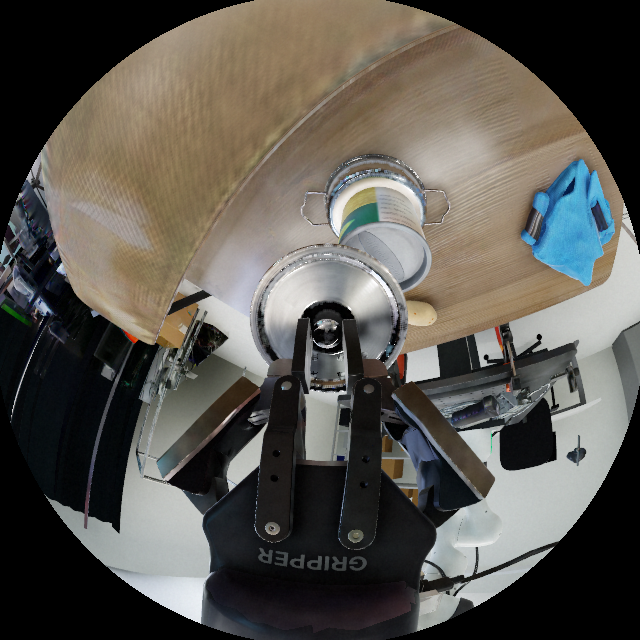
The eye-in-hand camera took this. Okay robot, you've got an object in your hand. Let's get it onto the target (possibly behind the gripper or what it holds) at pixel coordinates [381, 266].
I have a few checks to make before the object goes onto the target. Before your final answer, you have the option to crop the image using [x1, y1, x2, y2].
[200, 140, 470, 410]
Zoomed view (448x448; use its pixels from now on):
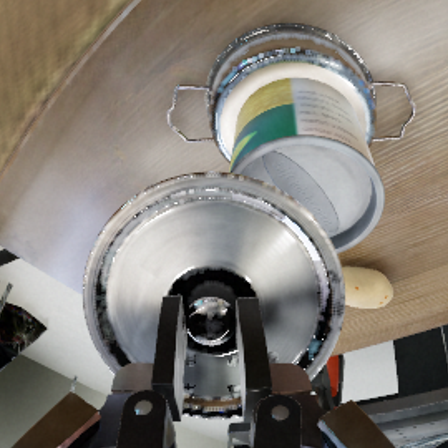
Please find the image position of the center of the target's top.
[300, 210]
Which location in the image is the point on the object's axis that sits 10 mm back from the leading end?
[211, 319]
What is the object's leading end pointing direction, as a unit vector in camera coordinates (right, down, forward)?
[0.08, -0.35, 0.93]
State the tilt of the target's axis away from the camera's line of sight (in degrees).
42.8
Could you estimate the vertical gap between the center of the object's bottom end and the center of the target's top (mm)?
40.9
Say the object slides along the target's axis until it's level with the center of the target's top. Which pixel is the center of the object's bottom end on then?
[224, 228]
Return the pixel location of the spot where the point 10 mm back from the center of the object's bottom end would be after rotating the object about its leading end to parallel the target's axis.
[209, 332]
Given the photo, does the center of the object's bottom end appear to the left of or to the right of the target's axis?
left
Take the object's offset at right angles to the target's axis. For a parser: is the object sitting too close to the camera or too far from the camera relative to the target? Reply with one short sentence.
It is too far from the camera.
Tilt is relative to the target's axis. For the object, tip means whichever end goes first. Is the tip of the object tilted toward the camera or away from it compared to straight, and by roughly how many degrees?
Away from the camera, 36.2°
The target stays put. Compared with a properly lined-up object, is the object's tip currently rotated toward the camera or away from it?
The tip is rotated 36.2° away from the camera.
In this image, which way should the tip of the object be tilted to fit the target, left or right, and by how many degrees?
Right, 4.9 degrees
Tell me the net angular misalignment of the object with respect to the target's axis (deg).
36.5
